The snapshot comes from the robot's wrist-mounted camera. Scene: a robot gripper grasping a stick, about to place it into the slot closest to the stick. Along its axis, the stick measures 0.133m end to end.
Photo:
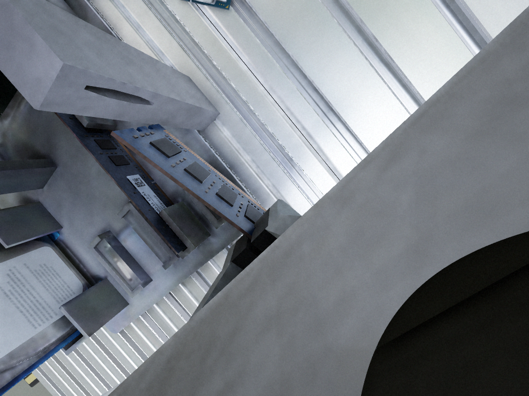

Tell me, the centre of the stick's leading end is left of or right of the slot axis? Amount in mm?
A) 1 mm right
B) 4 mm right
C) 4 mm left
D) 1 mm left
C
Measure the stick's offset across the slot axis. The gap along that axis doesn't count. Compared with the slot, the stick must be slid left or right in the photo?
Right
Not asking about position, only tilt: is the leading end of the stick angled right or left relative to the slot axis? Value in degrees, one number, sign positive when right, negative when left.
-12
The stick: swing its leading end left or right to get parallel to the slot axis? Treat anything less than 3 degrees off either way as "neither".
Right
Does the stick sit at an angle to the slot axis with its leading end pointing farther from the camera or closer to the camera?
Closer
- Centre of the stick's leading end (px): (138, 128)
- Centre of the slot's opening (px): (125, 97)
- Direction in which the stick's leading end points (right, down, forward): [-0.76, -0.62, -0.21]
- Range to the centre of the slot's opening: 10.7 cm
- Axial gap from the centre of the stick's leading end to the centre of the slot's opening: 12 mm
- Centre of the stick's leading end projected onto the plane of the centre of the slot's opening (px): (117, 103)
